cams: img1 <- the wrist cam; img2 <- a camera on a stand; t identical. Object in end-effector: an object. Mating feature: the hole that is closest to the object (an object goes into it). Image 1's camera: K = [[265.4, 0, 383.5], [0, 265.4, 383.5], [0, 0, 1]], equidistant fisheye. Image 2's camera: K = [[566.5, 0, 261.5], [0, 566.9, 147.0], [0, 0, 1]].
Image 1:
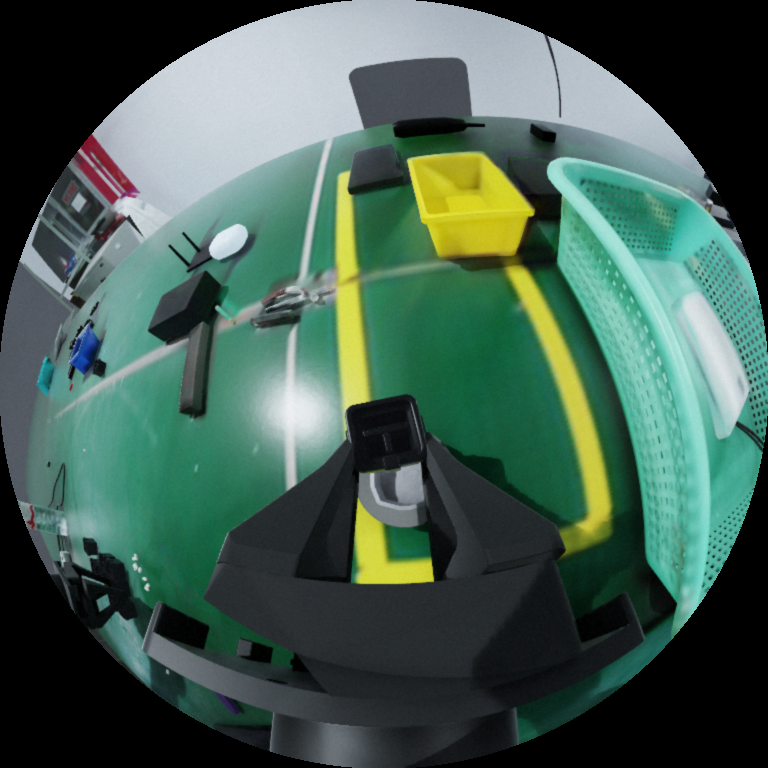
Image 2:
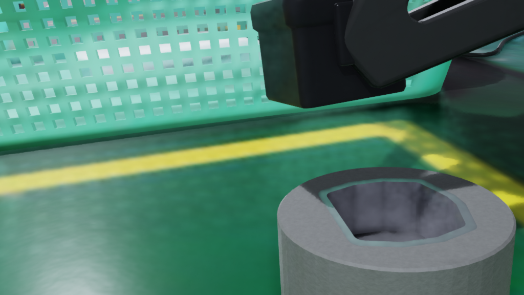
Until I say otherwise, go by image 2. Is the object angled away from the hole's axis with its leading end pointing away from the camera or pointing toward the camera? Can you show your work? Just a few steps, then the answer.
If it were straight, the object would be seen about 76° from end-on
It's seen about 82° from end-on
Its tail end leans 82 - 76 = 6° away from the camera, so its leading end points toward the camera
So: toward
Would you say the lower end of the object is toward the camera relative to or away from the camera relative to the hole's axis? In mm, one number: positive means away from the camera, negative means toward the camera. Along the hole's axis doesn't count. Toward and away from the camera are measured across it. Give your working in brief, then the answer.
Leading end at (332, 95), hole at (391, 208)
Gap along the axis ≈ 33.4 mm
Pushed straight in, it lands at (334, 220)
Its miss has a component of 13.1 px toward the camera
Scale that way ≈ 1.68 px/mm
Offset = 13.1 / 1.68 = 7.8 mm
So: -7.8
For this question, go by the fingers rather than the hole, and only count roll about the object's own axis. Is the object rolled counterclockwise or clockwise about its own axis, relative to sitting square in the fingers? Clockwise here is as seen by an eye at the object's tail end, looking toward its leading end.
counterclockwise
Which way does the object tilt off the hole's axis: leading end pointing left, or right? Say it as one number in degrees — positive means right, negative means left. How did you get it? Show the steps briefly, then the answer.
Leading end at (332, 95)
20 mm back along its center line: (323, 10)
If it were straight, that would be at (331, 10)
The difference has a component of 8.0 px left
At about 4.34 px/mm, that's 8.0 / 4.34 = 1.8 mm
Its tail end leans asin(1.8 / 20) = 5° that way, so its leading end points right
So: 5
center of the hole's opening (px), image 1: (403, 477)
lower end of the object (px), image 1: (388, 443)
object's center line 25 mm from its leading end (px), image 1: (385, 430)
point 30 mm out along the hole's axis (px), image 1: (395, 477)
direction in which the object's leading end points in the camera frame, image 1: [0.06, 0.40, 0.91]
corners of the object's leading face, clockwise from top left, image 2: (263, 99), (354, 83), (411, 90), (304, 109)
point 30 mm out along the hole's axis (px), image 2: (393, 99)
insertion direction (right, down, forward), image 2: [0.06, 0.94, 0.33]
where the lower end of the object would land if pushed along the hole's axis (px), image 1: (398, 450)
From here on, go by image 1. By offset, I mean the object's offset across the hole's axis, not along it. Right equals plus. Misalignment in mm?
-3.0 mm
